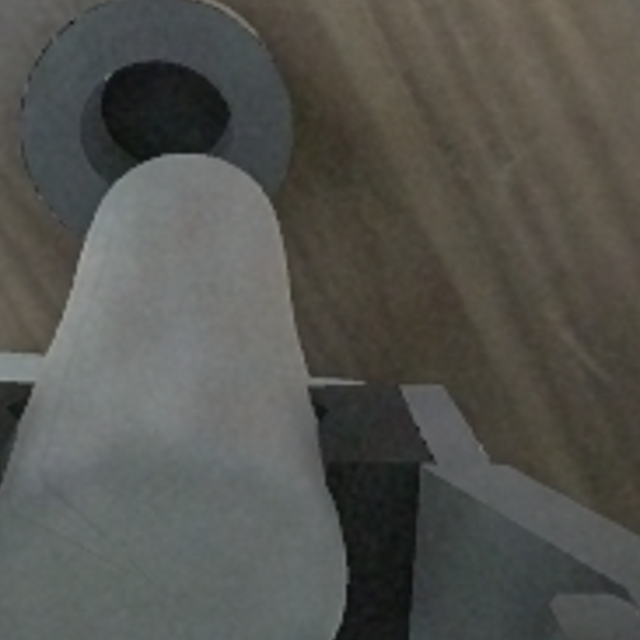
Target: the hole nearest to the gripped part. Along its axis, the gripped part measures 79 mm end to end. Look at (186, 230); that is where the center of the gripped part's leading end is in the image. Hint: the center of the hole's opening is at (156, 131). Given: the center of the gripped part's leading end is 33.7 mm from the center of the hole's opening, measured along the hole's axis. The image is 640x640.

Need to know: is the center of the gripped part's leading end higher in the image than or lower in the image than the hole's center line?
Lower

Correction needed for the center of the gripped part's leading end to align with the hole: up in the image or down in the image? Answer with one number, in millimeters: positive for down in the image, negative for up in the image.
-11.3

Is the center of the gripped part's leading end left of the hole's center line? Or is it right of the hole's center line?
Right

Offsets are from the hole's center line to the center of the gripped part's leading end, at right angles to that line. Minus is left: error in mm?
7.5 mm

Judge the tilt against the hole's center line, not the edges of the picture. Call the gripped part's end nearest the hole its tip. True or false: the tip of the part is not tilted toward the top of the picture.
False

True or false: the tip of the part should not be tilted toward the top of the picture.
True
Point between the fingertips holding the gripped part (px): (171, 438)
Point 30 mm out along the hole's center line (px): (144, 162)
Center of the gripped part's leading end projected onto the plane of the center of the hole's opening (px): (192, 182)
